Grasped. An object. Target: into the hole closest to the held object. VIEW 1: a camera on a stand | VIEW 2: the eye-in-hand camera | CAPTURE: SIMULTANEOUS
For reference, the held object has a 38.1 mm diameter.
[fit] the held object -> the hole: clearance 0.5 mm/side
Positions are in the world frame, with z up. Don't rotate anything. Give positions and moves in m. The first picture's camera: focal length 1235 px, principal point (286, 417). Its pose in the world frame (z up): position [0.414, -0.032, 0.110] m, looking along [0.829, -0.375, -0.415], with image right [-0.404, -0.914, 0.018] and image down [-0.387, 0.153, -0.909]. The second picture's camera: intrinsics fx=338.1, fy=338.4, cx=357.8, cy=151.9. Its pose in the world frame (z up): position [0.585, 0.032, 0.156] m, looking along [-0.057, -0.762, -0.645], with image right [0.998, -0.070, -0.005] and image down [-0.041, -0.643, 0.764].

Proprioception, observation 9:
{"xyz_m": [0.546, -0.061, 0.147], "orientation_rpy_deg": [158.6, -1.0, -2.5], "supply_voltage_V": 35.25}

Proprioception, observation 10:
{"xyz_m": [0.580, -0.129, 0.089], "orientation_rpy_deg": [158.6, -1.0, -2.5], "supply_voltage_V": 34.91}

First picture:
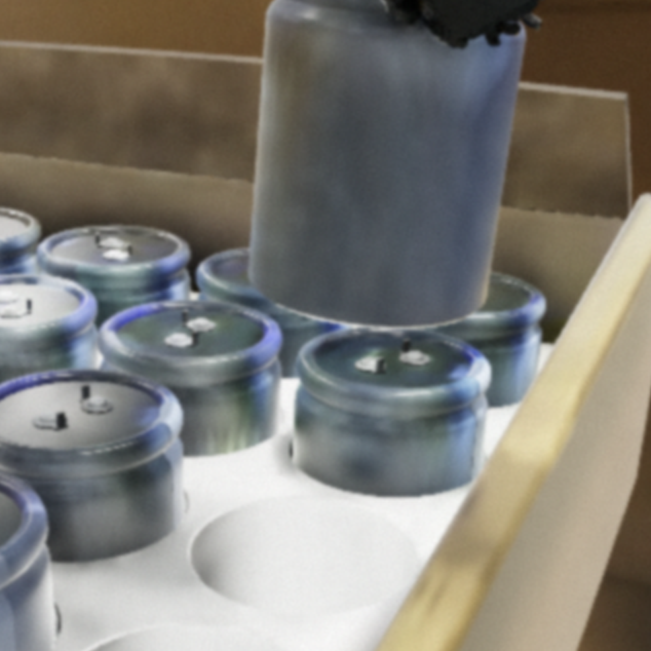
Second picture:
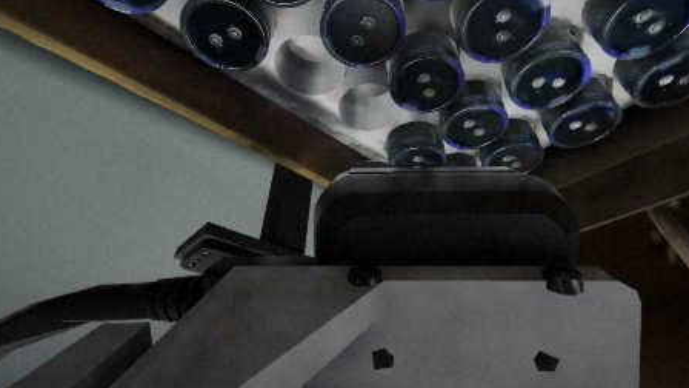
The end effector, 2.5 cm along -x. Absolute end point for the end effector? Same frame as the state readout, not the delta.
[0.555, -0.129, 0.089]

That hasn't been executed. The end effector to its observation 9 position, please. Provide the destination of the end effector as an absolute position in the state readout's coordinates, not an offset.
[0.546, -0.061, 0.147]
